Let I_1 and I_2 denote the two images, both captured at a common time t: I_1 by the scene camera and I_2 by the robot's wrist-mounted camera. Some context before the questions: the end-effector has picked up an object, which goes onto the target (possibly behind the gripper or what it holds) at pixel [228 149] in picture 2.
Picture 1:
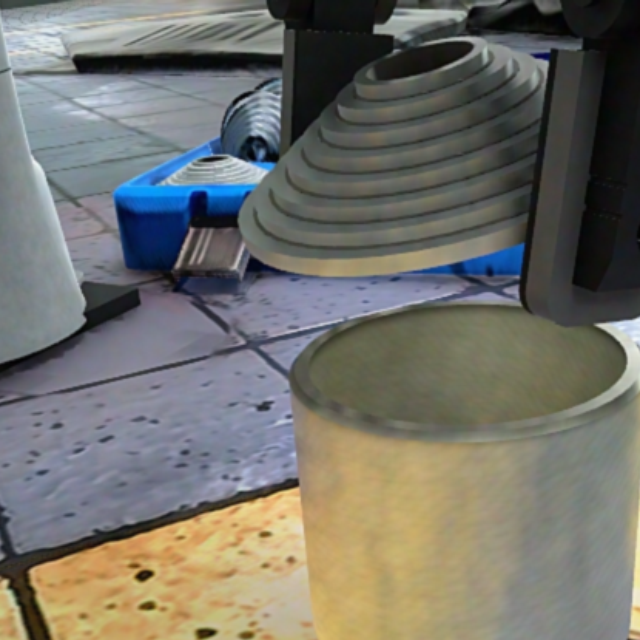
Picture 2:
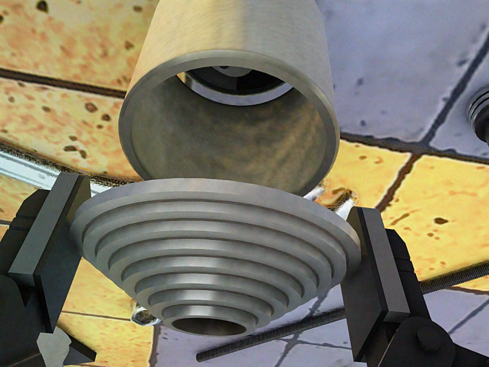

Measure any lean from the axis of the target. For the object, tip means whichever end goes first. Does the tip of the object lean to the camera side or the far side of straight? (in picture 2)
It leans to the camera side, by 12°.
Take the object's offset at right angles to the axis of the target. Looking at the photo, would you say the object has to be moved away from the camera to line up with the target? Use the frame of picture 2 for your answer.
No
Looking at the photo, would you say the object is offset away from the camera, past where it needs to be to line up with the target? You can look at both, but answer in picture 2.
Yes
